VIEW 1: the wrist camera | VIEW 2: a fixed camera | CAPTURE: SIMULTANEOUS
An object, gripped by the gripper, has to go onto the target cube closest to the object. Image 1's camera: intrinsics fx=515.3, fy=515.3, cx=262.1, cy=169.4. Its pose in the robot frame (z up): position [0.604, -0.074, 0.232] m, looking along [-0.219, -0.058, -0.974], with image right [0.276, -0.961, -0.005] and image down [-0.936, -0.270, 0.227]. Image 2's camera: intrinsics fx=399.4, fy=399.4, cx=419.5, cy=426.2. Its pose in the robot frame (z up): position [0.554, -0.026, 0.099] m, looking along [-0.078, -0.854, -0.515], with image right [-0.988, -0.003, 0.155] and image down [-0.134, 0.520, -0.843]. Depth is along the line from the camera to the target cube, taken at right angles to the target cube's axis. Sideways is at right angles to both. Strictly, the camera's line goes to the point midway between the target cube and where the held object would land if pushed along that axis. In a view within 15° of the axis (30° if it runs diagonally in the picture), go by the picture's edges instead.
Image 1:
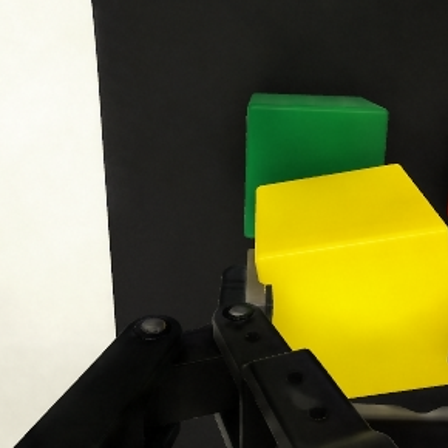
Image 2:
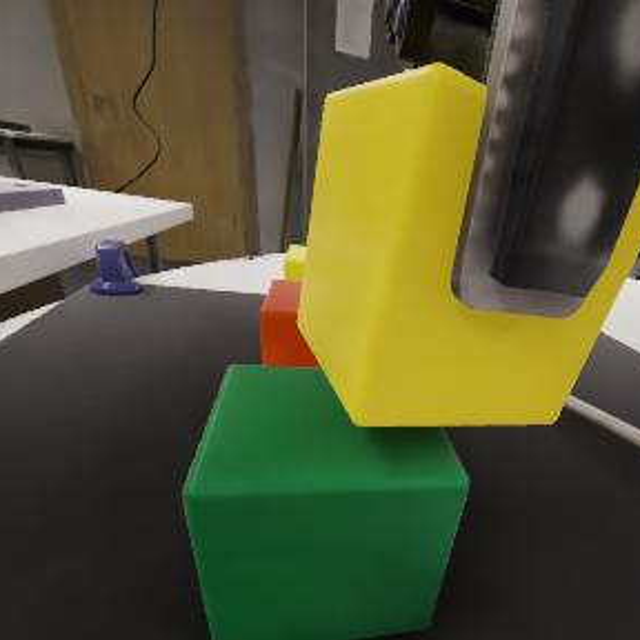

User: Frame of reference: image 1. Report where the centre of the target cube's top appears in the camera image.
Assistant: [314, 176]
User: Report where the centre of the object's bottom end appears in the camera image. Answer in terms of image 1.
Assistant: [336, 237]
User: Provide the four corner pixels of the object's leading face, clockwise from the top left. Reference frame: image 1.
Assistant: [255, 185], [399, 161], [411, 286], [279, 307]
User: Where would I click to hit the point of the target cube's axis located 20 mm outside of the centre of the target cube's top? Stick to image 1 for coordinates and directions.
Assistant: [320, 191]
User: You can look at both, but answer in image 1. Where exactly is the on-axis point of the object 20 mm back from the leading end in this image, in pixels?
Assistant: [345, 266]
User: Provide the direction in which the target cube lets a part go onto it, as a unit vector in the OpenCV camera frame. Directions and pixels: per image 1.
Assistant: [0.00, -0.23, 0.97]
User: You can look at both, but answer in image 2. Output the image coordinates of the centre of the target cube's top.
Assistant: [332, 412]
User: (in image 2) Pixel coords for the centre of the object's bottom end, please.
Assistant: [418, 374]
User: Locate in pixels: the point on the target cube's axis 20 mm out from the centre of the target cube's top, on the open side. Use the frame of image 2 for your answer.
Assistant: [337, 324]
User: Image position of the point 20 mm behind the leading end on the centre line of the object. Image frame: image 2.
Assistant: [441, 293]
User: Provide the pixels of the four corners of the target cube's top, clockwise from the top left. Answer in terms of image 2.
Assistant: [227, 361], [415, 369], [474, 480], [177, 491]
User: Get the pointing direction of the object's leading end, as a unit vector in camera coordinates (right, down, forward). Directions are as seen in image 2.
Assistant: [-0.26, 0.85, 0.47]
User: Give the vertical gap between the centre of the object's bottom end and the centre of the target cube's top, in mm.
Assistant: 6.1
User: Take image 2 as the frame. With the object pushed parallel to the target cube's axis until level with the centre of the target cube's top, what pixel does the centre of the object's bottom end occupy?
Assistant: [414, 396]
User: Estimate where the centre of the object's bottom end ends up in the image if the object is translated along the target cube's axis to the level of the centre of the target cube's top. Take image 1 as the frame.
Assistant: [334, 231]
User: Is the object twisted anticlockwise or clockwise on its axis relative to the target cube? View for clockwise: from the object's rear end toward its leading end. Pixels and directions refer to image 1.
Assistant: Anticlockwise
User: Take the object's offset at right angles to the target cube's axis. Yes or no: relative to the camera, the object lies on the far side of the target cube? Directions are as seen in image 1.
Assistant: Yes
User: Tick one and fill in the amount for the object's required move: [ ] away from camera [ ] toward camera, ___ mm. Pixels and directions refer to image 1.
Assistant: Toward camera, 22.4 mm
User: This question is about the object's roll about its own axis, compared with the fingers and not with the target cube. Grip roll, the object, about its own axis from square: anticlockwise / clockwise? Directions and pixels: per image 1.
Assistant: Anticlockwise
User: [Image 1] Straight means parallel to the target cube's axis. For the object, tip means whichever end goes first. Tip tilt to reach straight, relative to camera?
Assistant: 6° away from the camera.
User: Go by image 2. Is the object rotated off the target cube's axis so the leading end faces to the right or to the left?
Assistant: Left
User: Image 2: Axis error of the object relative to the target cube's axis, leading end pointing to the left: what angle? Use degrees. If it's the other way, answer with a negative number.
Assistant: 6
